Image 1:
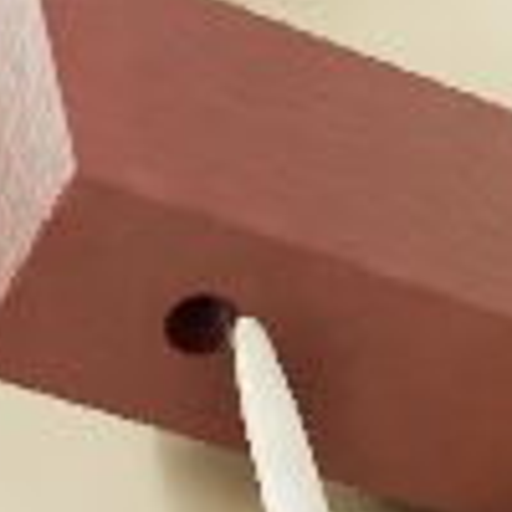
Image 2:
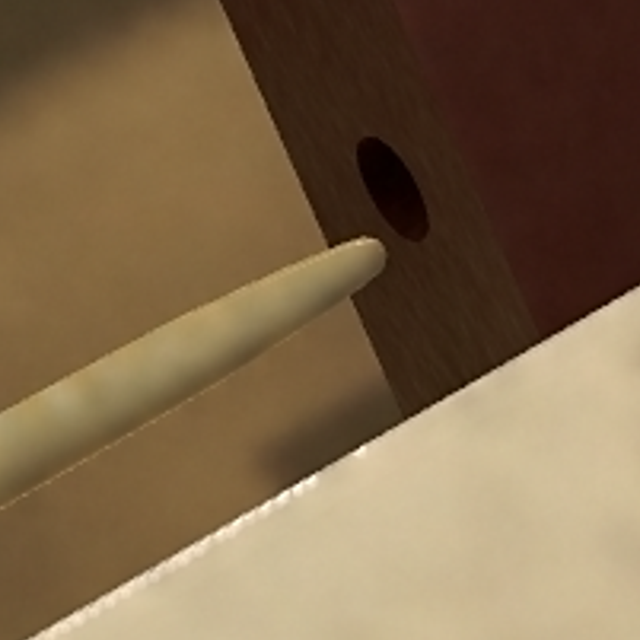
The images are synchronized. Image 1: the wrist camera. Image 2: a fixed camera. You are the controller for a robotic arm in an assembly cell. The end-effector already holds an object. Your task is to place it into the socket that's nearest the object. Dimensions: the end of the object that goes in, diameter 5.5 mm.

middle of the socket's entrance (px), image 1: [202, 324]
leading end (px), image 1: [245, 323]
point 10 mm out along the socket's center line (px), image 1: [217, 383]
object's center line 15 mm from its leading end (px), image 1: [270, 414]
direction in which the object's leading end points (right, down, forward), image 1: [-0.22, -0.48, 0.85]
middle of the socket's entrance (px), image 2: [392, 189]
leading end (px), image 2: [380, 249]
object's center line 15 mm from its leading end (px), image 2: [196, 352]
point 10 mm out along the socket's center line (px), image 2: [271, 257]
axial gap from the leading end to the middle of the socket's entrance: 4.5 mm
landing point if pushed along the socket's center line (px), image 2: [434, 218]
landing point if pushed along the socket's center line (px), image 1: [238, 298]

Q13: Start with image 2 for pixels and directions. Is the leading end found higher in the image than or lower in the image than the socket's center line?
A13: lower

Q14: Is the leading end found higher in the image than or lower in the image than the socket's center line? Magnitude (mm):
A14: 3.1 mm lower

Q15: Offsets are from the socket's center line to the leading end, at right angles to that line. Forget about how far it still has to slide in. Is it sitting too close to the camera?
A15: Yes

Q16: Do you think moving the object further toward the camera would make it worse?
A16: Yes

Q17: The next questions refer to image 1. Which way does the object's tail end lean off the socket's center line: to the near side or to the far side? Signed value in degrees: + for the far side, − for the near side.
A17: 0
